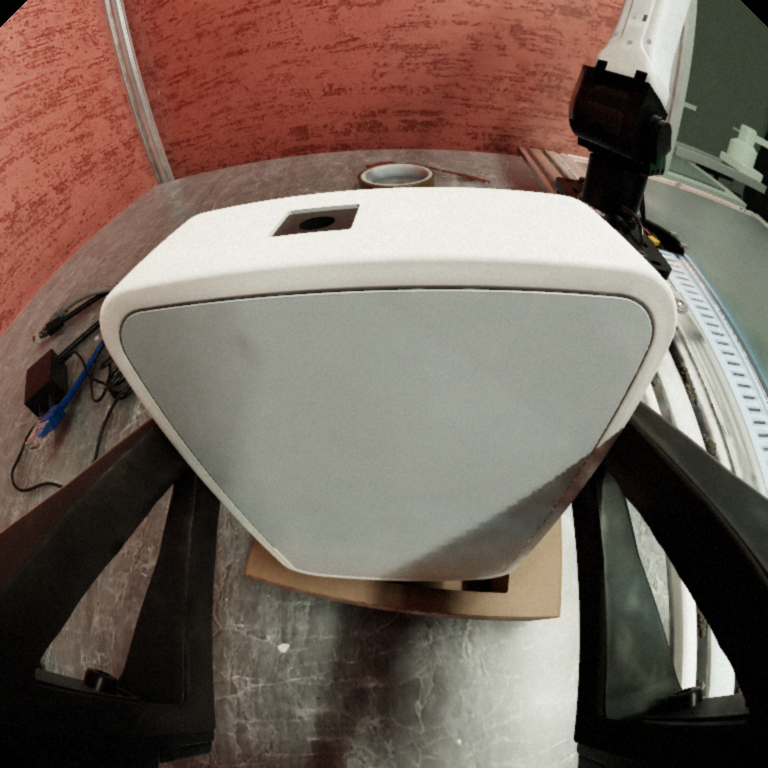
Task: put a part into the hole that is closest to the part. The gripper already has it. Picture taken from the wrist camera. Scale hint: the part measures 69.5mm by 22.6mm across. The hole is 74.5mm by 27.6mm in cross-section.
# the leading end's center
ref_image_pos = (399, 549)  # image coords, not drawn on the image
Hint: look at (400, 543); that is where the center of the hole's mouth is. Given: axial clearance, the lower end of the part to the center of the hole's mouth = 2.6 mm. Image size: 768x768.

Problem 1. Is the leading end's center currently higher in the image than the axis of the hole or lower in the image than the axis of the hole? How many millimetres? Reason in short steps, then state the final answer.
Leading end at (399, 549), hole at (400, 543)
Gap along the axis ≈ 2.6 mm
Pushed straight in, it lands at (399, 551)
Its miss has a component of 7.7 px toward the bottom of the picture
Scale that way ≈ 2.86 px/mm
Offset = 7.7 / 2.86 = 2.7 mm
Answer: lower, 2.7 mm
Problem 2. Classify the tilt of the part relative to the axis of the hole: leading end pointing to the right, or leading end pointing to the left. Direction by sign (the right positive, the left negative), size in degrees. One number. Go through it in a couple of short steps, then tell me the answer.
Leading end at (399, 549)
50 mm back along its center line: (392, 472)
If it were straight, that would be at (391, 497)
The difference has a component of 0.9 px to the right
At about 4.98 px/mm, that's 0.9 / 4.98 = 0.2 mm
Its tail end leans asin(0.2 / 50) = 0° that way
Answer: 0
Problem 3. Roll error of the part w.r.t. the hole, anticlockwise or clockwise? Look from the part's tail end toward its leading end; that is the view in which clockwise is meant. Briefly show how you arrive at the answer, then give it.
Across its leading end, its midline runs from (308, 544) to (492, 547)
Matched to the hole, that would run from (310, 534) to (492, 558)
So it's rolled about 7° anticlockwise
Answer: anticlockwise
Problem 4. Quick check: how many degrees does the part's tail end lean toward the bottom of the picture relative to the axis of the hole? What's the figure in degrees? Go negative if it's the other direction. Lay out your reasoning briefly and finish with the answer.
Leading end at (399, 549)
50 mm back along its center line: (392, 472)
If it were straight, that would be at (391, 497)
The difference has a component of 25.4 px toward the top of the picture
At about 4.55 px/mm, that's 25.4 / 4.55 = 5.6 mm
Its tail end leans asin(5.6 / 50) = 6° that way, so its leading end points toward the bottom of the picture
Answer: -6
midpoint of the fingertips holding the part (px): (389, 415)
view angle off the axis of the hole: 13 degrees
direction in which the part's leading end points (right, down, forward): [0.07, 0.70, 0.71]
